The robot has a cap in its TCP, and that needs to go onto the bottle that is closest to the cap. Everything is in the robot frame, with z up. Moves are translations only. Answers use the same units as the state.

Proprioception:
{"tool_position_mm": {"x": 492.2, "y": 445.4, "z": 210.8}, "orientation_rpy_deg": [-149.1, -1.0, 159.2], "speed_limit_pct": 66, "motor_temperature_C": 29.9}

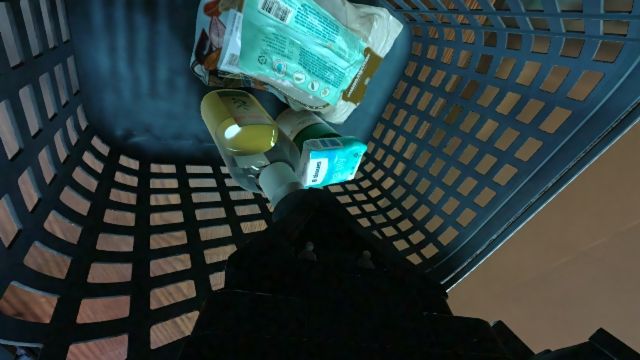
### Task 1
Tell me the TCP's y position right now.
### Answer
445.4 mm
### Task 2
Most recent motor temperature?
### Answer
29.9 C
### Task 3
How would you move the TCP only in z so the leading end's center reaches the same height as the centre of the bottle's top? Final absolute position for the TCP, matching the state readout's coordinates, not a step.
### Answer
{"x": 492.2, "y": 445.4, "z": 196.4}
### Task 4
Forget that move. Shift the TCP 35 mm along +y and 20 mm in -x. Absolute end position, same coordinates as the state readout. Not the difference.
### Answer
{"x": 472.2, "y": 480.4, "z": 210.8}
